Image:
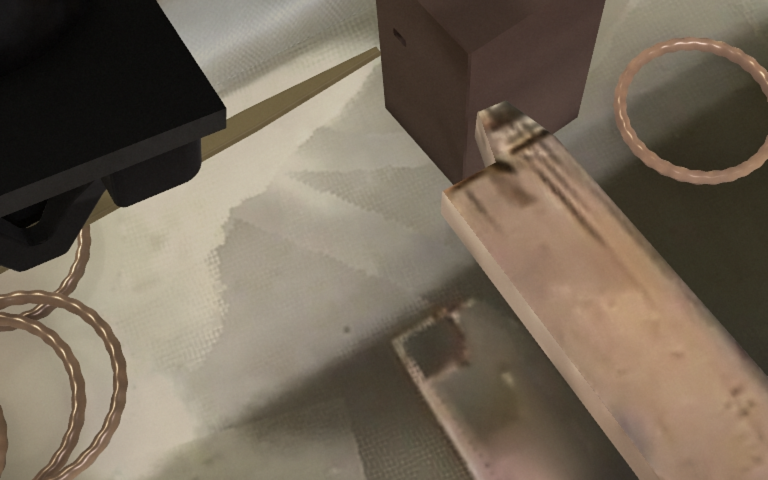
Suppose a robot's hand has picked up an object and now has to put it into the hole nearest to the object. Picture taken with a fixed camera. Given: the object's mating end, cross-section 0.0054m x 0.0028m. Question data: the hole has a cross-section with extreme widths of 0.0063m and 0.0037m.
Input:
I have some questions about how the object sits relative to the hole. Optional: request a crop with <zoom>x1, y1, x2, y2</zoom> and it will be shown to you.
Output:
<zoom>270, 0, 420, 150</zoom>
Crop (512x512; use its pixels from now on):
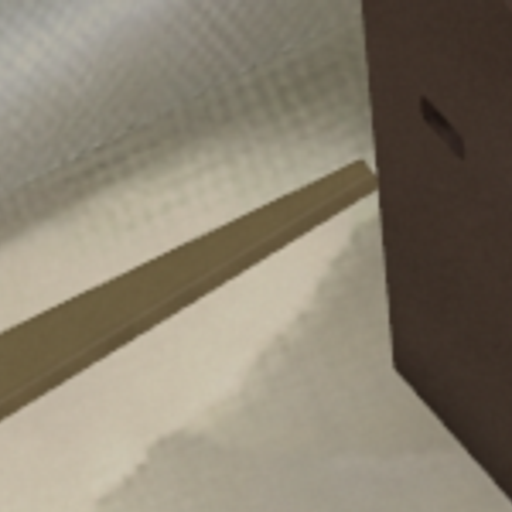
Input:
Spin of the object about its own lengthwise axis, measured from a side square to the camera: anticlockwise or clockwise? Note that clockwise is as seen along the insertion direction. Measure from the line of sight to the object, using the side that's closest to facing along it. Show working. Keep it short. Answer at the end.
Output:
Across its leading end, its midline runs from [362, 163] to [378, 183]
Square to the camera, that would run from [363, 159] to [377, 187]
So it's rolled about 33° anticlockwise
=> Anticlockwise
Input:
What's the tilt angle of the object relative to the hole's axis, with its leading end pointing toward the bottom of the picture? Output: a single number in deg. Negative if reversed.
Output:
4
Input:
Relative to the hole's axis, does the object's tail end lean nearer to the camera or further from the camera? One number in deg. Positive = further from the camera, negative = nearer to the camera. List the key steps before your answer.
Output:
Leading end at [370, 173]
30 mm back along its center line: [62, 342]
If it were straight, that would be at [76, 360]
The difference has a component of 2.9 px further from the camera
At about 2.56 px/mm, that's 2.9 / 2.56 = 1.1 mm
Its tail end leans asin(1.1 / 30) = 2° that way, so its leading end points nearer to the camera
=> 2
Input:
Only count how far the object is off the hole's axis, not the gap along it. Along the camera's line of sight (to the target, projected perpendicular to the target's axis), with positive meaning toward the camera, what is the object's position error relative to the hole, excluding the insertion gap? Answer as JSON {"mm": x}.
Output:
{"mm": 4.6}
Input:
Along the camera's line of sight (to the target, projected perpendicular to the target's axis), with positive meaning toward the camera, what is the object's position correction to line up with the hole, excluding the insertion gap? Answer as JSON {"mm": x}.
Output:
{"mm": -4.6}
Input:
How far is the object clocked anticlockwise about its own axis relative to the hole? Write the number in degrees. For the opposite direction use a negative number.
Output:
1
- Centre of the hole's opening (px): [442, 128]
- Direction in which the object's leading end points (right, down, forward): [0.85, -0.50, 0.19]
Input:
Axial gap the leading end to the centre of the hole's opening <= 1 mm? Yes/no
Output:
No
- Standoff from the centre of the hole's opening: 9.1 mm
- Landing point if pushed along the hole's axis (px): [457, 118]
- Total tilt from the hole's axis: 4°
